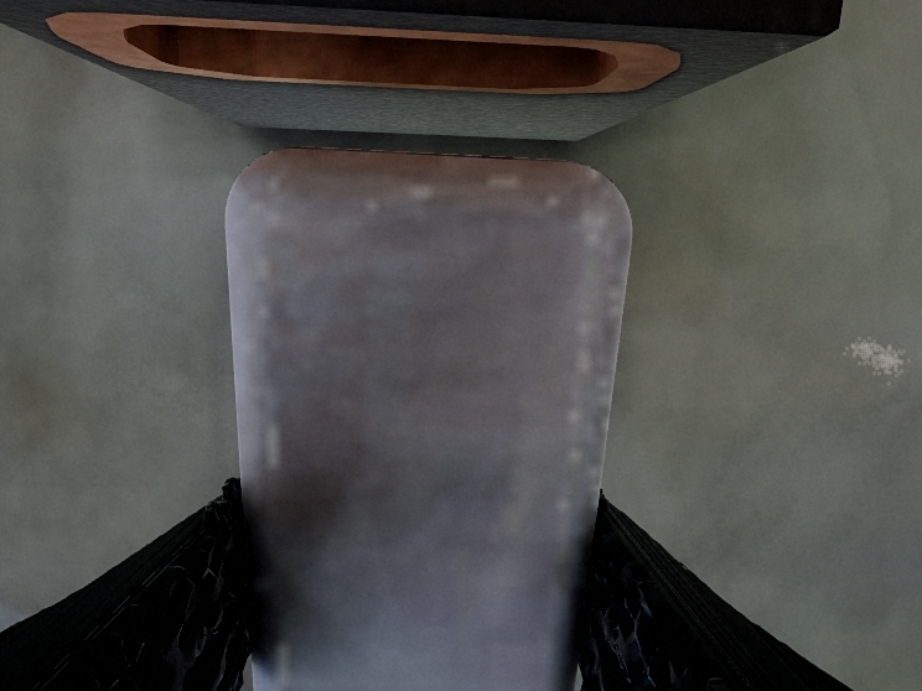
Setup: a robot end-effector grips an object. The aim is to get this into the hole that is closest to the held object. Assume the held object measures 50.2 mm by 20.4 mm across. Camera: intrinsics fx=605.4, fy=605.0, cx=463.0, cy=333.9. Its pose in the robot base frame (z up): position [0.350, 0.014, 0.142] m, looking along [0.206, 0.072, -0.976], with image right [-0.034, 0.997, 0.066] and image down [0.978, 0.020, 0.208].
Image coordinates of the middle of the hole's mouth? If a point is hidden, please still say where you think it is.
(381, 63)

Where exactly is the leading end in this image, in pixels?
(434, 152)

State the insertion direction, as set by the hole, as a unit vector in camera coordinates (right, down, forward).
[0.03, -0.98, -0.21]

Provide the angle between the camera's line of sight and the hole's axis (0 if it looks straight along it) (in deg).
78

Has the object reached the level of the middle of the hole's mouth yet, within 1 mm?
no

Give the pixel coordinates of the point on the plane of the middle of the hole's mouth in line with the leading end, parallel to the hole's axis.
(436, 74)

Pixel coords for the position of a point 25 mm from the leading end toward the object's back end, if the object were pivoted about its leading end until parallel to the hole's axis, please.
(430, 349)

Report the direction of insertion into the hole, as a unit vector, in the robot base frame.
[-1.00, 0.00, 0.00]

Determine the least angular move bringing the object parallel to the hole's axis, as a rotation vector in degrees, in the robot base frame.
[0, -5, 1]

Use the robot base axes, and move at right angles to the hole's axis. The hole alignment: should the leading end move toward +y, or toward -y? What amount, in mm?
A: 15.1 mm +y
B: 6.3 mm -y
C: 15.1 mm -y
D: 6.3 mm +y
B

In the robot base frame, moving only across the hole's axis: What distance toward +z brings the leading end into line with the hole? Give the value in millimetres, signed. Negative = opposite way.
4.3

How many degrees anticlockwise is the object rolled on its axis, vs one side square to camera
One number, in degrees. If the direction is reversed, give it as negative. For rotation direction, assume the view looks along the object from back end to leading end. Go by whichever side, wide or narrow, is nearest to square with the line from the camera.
1

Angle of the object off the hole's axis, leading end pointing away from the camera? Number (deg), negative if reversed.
-5

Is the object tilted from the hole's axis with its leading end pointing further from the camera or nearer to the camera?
nearer

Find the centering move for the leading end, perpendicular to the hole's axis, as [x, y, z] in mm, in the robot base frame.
[0.0, -6.3, 4.3]

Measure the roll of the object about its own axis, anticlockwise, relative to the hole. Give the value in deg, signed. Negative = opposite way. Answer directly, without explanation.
2

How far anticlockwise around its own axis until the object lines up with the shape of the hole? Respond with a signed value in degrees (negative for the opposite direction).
-2

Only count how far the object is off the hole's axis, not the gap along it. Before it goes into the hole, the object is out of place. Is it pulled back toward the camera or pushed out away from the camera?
Pushed out

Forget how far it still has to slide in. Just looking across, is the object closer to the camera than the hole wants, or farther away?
farther away

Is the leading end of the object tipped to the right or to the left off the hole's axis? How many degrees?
1 deg right
